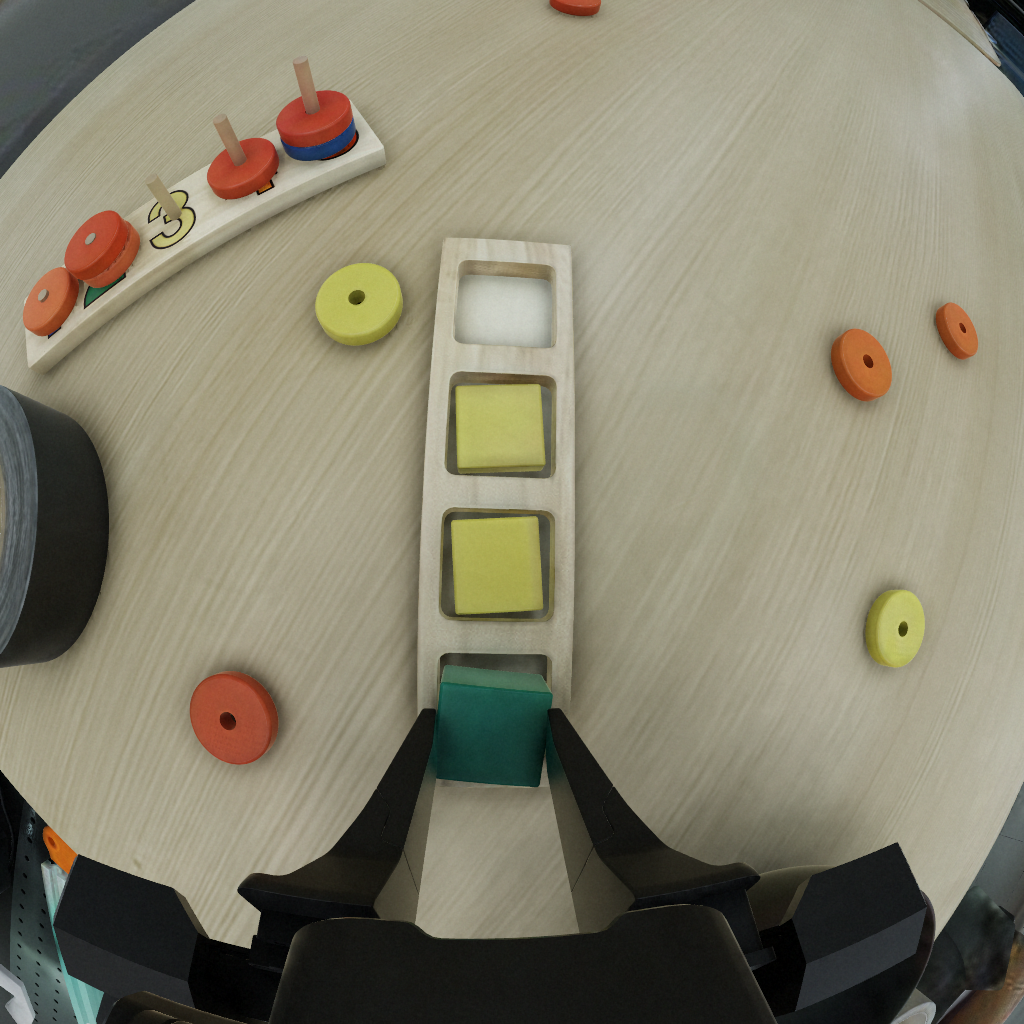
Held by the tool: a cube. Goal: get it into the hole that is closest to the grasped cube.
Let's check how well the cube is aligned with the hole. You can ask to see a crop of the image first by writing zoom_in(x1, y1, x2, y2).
zoom_in(420, 610, 640, 830)
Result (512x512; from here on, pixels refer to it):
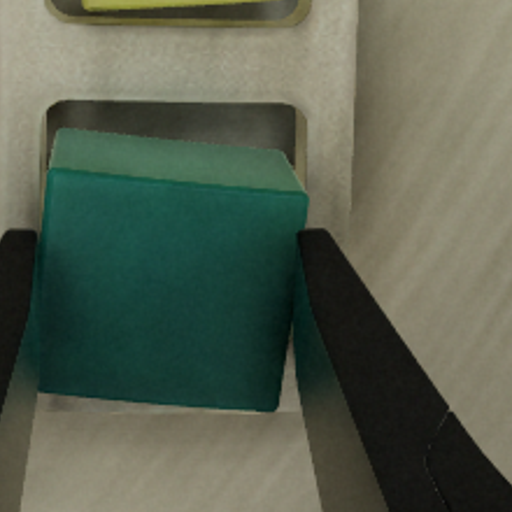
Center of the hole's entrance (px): (172, 228)
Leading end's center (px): (159, 240)
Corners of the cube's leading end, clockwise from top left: (56, 124), (285, 148), (257, 345), (36, 324)
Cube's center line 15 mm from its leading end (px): (163, 274)
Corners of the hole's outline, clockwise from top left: (40, 97), (308, 102), (299, 347), (39, 344)
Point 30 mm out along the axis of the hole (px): (181, 287)
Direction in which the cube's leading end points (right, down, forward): [-0.08, 0.07, 0.99]
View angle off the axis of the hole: 15.0 degrees
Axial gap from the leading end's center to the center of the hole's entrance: 2.9 mm
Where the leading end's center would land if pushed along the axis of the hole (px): (158, 235)

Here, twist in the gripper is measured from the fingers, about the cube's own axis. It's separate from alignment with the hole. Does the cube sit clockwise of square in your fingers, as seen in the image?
Yes

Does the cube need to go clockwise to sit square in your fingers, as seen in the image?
No

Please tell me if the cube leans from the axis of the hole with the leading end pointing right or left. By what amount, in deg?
0.1 degrees left

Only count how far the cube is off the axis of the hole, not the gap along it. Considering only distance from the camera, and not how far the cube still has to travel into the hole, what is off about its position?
It is too far from the camera

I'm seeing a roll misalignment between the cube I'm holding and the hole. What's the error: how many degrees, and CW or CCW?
5.2° CW

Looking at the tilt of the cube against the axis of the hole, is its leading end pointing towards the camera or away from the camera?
Towards
